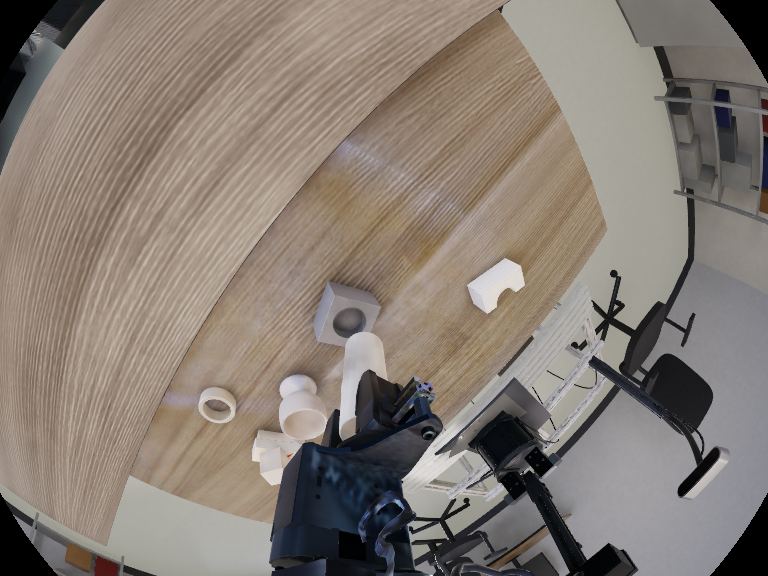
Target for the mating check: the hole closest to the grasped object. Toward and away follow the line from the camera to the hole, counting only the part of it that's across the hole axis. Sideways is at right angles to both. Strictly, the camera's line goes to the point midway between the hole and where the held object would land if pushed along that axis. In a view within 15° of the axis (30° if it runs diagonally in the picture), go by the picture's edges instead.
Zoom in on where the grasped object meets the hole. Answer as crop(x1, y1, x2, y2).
crop(300, 280, 420, 400)
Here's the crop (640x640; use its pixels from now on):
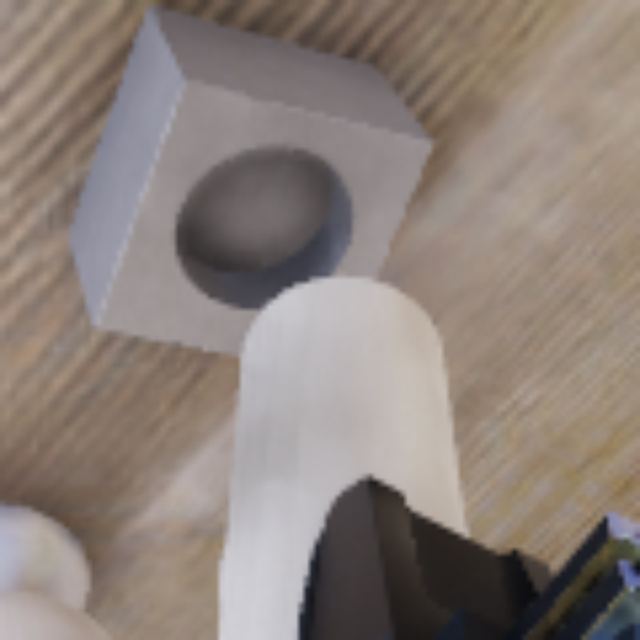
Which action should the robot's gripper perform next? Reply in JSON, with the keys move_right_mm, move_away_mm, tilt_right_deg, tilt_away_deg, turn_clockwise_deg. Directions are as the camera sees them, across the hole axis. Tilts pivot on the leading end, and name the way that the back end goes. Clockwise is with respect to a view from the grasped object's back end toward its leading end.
{"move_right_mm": -1.1, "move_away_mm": -3.6, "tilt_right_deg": 13, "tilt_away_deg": 9, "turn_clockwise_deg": 0}
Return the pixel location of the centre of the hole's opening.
(265, 229)
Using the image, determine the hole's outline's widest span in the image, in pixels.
184 px
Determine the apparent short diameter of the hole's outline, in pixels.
157 px
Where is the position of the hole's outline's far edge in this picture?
(300, 297)
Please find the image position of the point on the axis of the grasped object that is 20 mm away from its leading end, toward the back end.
(344, 438)
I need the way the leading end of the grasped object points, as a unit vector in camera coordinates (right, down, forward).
[-0.07, -0.33, 0.94]
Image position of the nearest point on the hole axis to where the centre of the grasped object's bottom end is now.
(327, 350)
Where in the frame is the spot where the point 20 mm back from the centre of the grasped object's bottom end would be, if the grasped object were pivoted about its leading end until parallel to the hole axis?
(383, 441)
